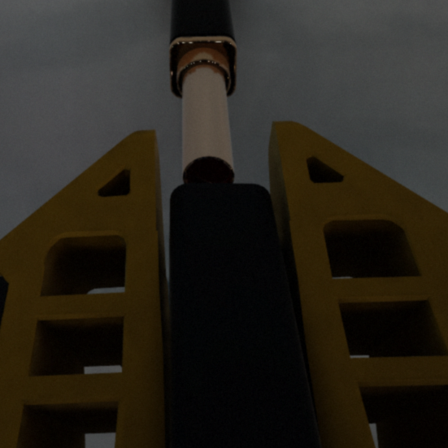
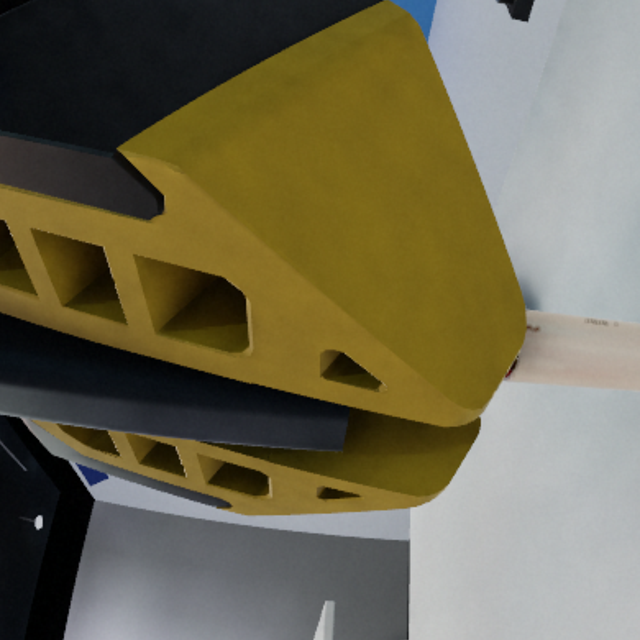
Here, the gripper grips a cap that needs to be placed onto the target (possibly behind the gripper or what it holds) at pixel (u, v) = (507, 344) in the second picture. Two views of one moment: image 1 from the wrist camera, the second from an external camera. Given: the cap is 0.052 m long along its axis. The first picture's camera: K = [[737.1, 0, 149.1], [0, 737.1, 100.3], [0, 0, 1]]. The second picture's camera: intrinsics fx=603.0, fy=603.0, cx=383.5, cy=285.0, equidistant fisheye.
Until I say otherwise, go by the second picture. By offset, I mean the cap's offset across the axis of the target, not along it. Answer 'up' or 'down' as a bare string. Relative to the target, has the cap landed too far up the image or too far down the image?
down

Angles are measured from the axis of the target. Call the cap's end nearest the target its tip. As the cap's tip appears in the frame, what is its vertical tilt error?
Tip tilted up

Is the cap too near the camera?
Yes
